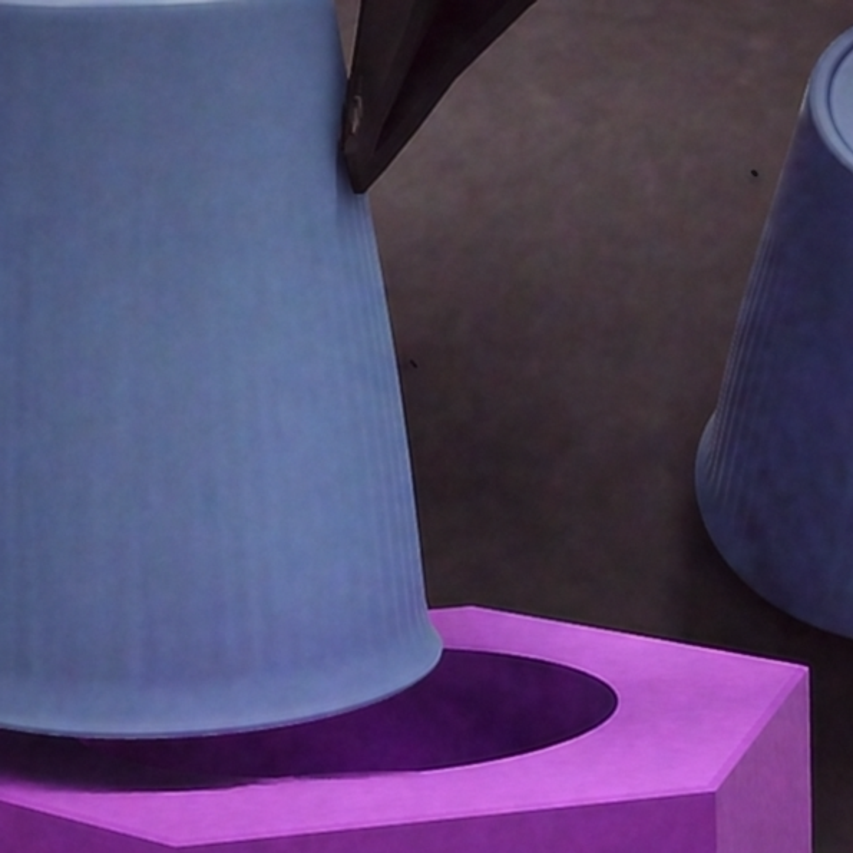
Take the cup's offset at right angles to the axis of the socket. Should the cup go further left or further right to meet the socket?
right

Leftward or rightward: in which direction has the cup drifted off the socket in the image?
Leftward

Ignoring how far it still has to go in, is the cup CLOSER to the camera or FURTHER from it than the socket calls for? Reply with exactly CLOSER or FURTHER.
CLOSER

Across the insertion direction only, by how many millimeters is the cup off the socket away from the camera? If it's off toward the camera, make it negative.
-7 mm

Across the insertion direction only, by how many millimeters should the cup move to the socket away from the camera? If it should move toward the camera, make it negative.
+7 mm

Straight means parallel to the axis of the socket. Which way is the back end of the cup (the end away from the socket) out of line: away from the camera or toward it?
Toward it

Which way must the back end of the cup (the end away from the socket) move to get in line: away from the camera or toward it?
Away from the camera
